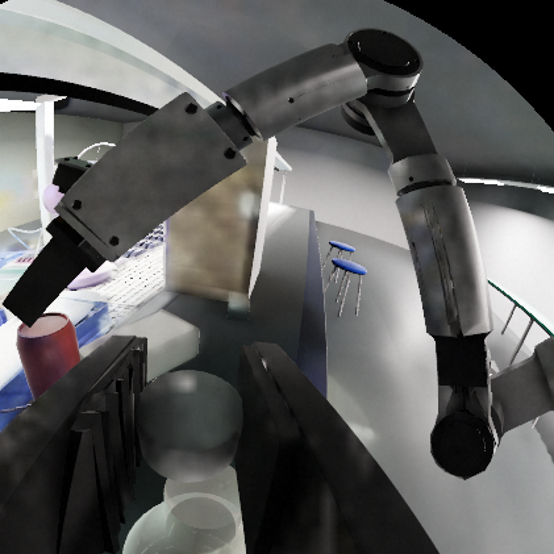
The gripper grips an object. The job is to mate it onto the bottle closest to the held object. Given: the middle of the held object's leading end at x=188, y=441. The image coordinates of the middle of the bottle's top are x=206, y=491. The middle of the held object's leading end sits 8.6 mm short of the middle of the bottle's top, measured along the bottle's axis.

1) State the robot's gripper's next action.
Tilt the object's top 7° farther from the camera, pivoting on its bottom. Move the object 5.9 mm right and 9.1 mm closer to the camera. Then guide it straight on.

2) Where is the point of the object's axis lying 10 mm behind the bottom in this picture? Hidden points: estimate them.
x=189, y=416

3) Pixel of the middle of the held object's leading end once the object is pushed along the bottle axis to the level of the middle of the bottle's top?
x=187, y=461
